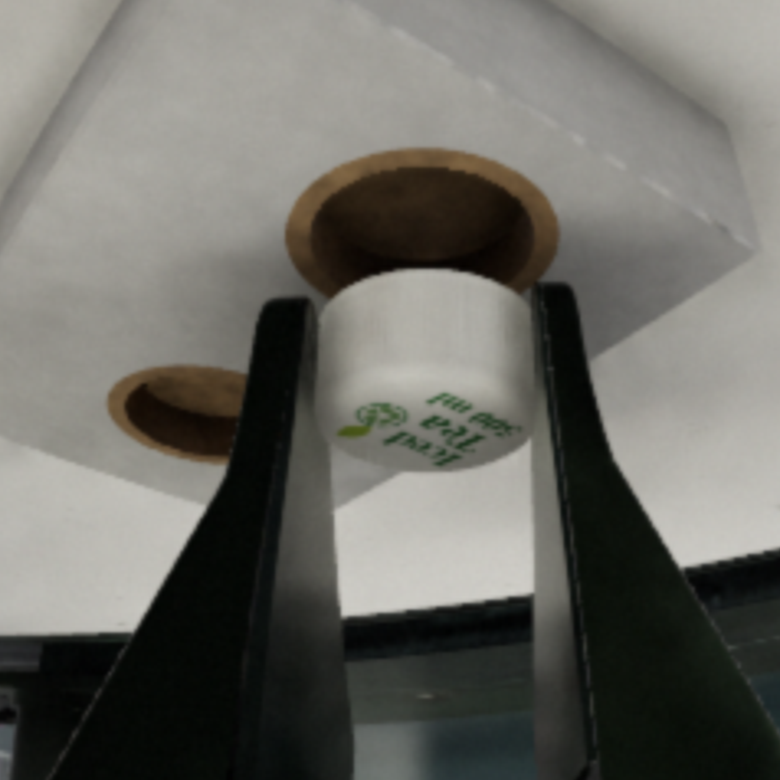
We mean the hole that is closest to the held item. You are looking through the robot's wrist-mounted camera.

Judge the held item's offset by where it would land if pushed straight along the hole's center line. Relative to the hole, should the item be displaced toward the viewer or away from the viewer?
Toward the viewer
